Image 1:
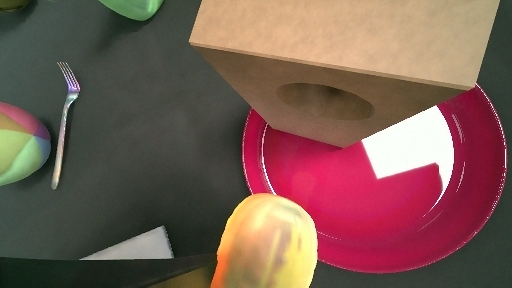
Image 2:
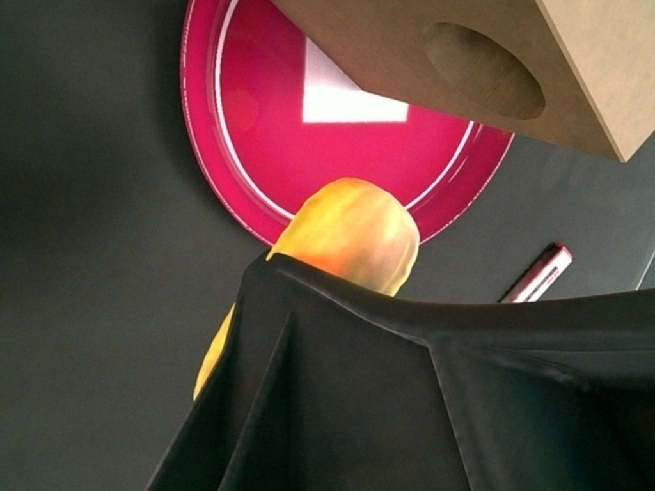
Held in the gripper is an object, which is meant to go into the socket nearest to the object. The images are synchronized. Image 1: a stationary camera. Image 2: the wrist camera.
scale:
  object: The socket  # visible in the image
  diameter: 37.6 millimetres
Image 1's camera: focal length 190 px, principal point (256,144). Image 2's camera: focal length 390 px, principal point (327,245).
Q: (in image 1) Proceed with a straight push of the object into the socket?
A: No. Shift the object 3.4 mm right and 4.5 mm farther from the camera. Then guide it straight in.
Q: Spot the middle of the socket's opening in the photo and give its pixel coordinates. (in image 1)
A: (321,104)
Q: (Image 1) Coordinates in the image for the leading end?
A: (282,197)
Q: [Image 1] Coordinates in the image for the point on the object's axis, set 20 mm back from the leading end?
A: (266,250)
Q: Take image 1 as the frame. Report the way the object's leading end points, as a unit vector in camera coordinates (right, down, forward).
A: [0.30, -0.95, 0.02]
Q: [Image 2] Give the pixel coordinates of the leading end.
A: (390,193)
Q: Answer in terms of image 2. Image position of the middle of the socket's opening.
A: (479,75)
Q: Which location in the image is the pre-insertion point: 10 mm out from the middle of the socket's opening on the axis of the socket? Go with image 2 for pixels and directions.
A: (455,107)
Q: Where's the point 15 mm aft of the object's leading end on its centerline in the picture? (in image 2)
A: (355,238)
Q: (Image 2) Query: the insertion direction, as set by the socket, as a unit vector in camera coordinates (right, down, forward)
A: [0.59, -0.79, -0.16]
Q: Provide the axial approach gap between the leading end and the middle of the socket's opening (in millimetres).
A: 38.5
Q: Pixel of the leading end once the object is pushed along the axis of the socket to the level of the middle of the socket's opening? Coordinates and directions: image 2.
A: (486,68)
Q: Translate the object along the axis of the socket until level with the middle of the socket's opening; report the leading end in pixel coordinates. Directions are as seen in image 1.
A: (313,98)
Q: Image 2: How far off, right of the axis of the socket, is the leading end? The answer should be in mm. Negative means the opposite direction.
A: 0.3
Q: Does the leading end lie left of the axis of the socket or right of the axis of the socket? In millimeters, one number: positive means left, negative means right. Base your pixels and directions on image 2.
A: -0.3
